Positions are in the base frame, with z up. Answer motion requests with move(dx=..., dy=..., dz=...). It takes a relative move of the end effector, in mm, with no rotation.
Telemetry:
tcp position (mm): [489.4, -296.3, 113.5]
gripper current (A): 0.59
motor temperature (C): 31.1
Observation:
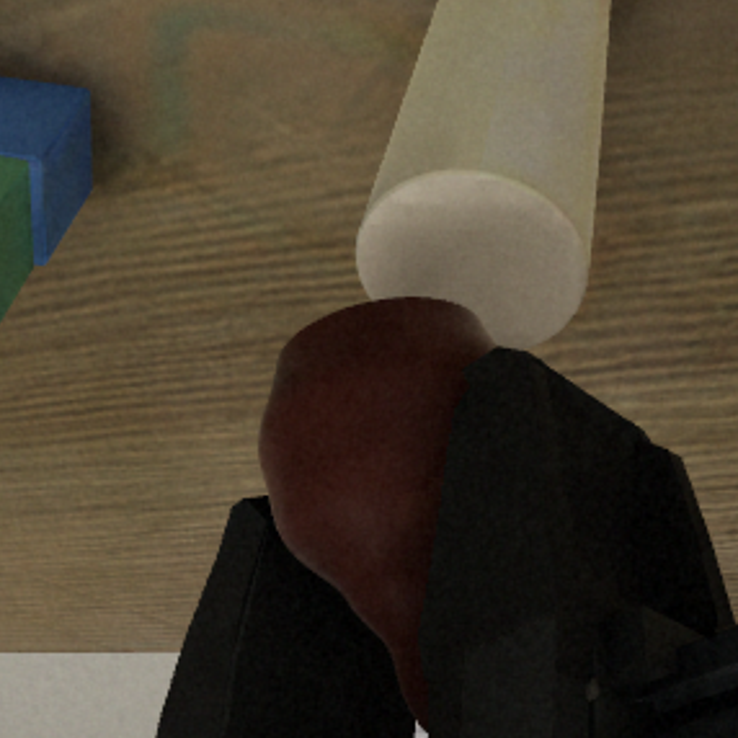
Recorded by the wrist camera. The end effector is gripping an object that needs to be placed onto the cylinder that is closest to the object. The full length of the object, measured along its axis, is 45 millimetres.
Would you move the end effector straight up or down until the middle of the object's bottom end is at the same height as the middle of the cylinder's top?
move(dx=0.0, dy=0.0, dz=-13.8)
